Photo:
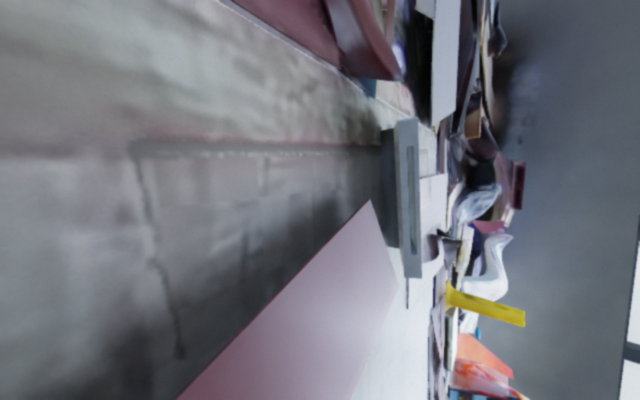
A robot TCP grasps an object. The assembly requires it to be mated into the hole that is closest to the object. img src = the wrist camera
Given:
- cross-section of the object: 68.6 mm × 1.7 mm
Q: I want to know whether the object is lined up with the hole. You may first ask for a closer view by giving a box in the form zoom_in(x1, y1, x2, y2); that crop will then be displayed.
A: zoom_in(250, 40, 610, 400)
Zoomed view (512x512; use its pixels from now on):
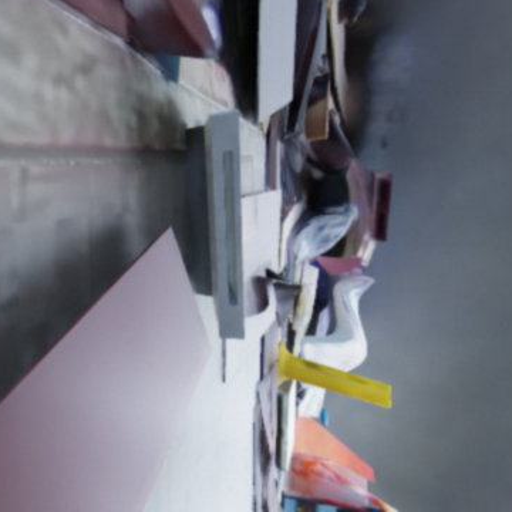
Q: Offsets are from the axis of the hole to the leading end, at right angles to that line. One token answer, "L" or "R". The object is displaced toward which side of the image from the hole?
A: L
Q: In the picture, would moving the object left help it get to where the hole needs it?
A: No
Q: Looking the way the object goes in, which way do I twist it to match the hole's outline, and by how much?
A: Clockwise, 11°
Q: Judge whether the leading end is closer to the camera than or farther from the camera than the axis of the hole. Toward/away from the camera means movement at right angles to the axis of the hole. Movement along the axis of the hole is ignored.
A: farther
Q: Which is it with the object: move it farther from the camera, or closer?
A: Move it closer to the camera, 22.3 mm.
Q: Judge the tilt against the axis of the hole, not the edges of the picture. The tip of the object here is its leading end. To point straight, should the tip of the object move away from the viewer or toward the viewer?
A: away
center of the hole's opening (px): (230, 232)
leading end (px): (192, 291)
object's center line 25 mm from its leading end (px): (169, 328)
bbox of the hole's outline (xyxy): [223, 150, 237, 305]
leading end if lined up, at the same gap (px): (233, 236)
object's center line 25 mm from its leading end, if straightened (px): (193, 320)
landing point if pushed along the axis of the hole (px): (192, 285)
